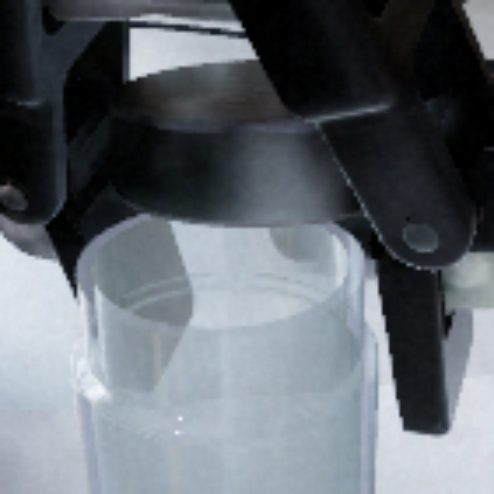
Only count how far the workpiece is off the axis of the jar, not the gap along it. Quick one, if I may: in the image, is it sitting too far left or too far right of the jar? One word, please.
right
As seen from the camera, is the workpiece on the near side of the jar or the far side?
far
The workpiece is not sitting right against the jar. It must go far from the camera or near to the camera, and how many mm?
Near to the camera, by 16.1 mm.
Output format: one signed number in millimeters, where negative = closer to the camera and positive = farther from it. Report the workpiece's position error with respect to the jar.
16.1
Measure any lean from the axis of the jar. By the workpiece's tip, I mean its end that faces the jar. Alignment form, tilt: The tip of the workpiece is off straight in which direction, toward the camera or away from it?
The tip is off straight by 8° toward the camera.
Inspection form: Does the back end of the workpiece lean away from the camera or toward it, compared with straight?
The back end leans 8° away from the camera.
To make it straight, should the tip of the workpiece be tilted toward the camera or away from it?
The tip should be tilted 8° away from the camera.
